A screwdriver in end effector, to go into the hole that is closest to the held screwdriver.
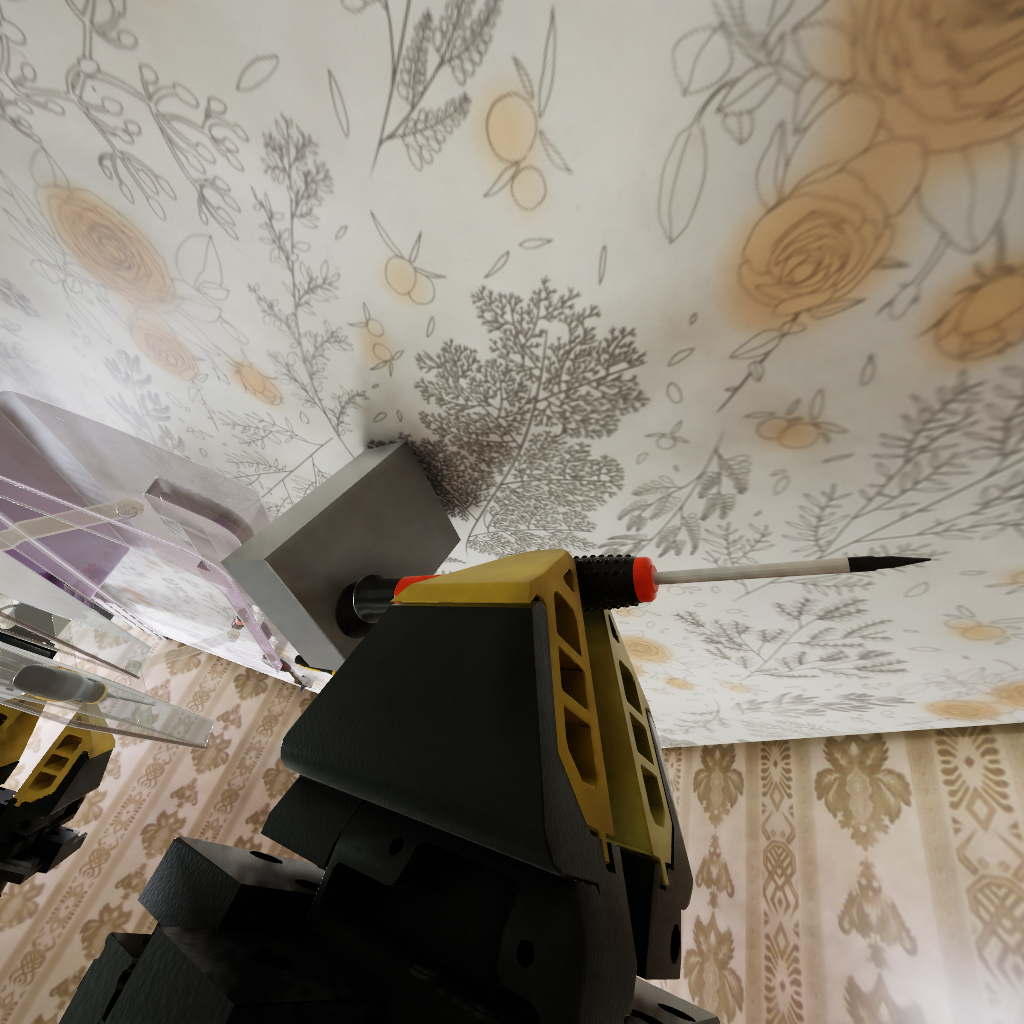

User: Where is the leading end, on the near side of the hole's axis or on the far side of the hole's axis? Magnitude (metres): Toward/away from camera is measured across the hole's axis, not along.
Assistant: Near side, 0.0031 m
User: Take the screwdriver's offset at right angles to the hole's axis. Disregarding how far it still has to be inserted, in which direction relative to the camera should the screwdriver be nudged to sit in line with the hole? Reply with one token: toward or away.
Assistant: away
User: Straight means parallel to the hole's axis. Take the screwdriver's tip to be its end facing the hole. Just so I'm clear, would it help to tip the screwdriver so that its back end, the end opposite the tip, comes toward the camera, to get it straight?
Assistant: Yes
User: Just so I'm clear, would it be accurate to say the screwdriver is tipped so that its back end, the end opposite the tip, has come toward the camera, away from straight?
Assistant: No
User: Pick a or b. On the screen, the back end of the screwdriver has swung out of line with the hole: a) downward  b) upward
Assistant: b
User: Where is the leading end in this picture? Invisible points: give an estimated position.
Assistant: (369, 598)
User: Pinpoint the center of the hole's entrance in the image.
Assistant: (359, 609)
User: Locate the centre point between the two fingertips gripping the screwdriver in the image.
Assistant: (561, 565)
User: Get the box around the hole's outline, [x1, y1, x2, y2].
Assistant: [335, 581, 381, 638]
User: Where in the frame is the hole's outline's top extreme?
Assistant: (362, 581)
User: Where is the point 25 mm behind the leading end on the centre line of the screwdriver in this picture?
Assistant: (426, 594)
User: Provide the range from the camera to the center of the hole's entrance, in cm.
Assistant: 17.6 cm
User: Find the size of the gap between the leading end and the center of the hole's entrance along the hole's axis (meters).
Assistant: 0.0084 m
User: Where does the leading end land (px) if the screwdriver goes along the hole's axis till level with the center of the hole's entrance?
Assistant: (353, 598)
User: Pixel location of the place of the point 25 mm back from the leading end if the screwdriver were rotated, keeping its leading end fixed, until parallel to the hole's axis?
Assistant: (423, 600)
